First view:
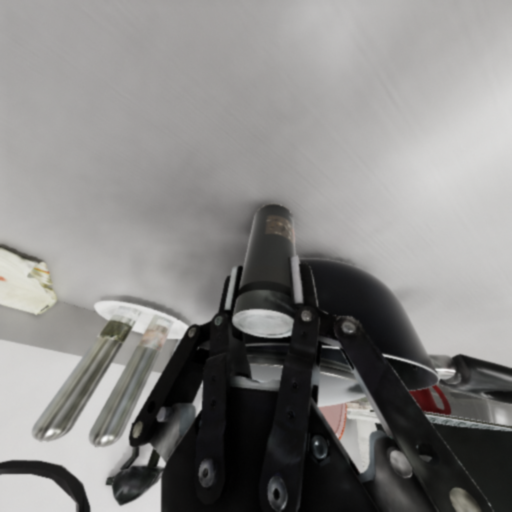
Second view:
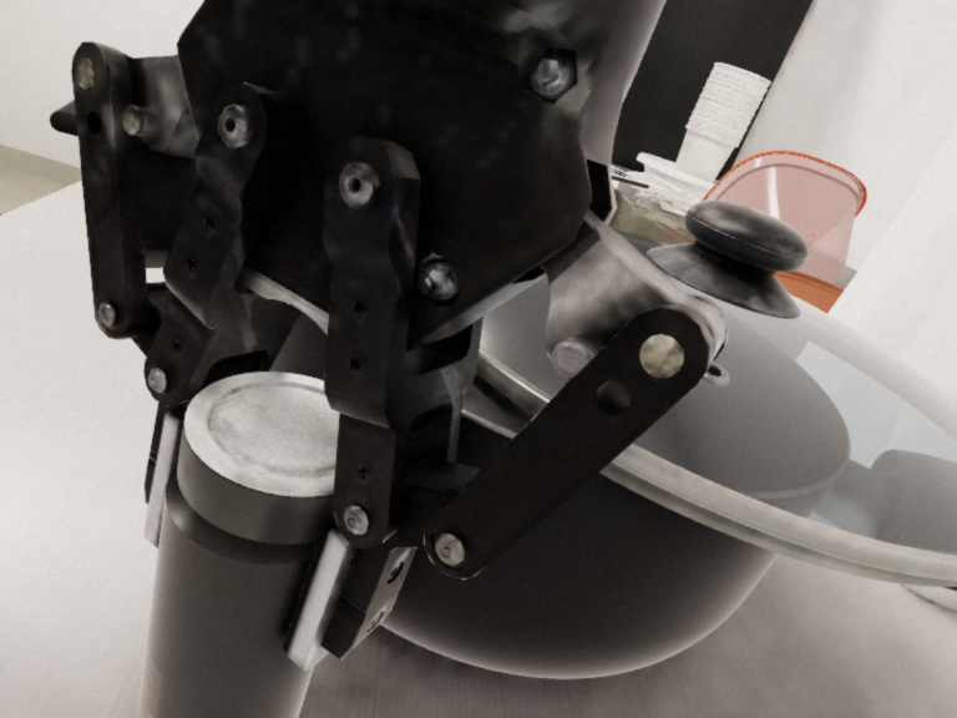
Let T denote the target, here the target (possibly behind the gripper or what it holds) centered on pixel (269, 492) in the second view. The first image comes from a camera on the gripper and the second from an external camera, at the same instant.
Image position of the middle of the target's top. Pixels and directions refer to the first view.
(267, 298)
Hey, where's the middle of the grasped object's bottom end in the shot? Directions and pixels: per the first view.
(266, 306)
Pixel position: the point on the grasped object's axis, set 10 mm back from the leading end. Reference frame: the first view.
(264, 321)
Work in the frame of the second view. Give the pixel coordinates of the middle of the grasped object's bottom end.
(282, 472)
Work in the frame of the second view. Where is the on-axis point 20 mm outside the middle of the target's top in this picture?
(286, 418)
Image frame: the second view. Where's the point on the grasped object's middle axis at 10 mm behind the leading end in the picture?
(290, 436)
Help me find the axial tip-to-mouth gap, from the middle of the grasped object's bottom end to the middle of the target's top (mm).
5.2
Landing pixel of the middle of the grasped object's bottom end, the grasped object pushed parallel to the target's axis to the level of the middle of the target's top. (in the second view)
(277, 490)
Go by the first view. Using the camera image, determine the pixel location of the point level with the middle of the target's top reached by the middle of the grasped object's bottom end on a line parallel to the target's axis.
(266, 299)
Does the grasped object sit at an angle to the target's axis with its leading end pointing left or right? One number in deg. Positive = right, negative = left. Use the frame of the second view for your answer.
0
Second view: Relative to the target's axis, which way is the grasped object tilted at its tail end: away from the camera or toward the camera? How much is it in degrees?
0 degrees
